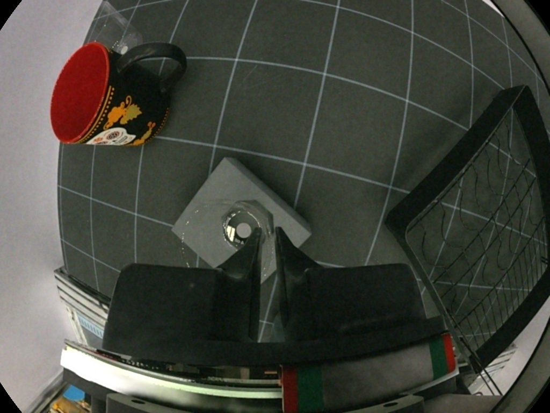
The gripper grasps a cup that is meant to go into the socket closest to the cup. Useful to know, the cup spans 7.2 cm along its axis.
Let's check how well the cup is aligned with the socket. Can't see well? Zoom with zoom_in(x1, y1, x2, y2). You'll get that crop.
zoom_in(200, 180, 320, 300)
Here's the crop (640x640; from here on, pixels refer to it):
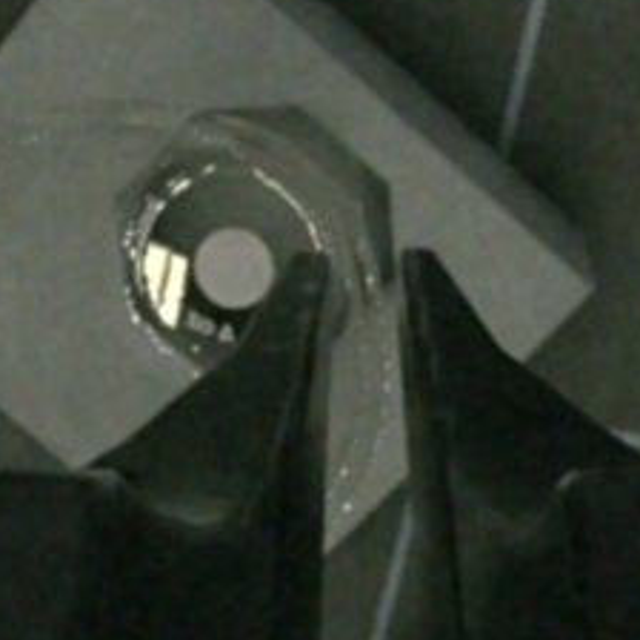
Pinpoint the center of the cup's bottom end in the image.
(242, 261)
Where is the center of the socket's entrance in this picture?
(252, 247)
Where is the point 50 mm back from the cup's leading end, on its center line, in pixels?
(170, 324)
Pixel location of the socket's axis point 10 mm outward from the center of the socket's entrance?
(241, 262)
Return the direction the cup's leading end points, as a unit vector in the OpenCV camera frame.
[0.07, -0.07, 0.99]
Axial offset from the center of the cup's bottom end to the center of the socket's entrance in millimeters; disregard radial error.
5.9 mm
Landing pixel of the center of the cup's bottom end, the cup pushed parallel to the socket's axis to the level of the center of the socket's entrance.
(248, 252)
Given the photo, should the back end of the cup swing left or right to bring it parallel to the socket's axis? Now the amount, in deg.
Left, 1°
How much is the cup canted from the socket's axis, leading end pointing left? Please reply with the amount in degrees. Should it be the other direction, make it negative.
1
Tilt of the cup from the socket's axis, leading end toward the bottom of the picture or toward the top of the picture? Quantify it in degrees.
Down, 7°
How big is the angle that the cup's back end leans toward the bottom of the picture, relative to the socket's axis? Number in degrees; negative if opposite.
-7
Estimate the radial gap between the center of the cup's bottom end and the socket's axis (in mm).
1.3 mm
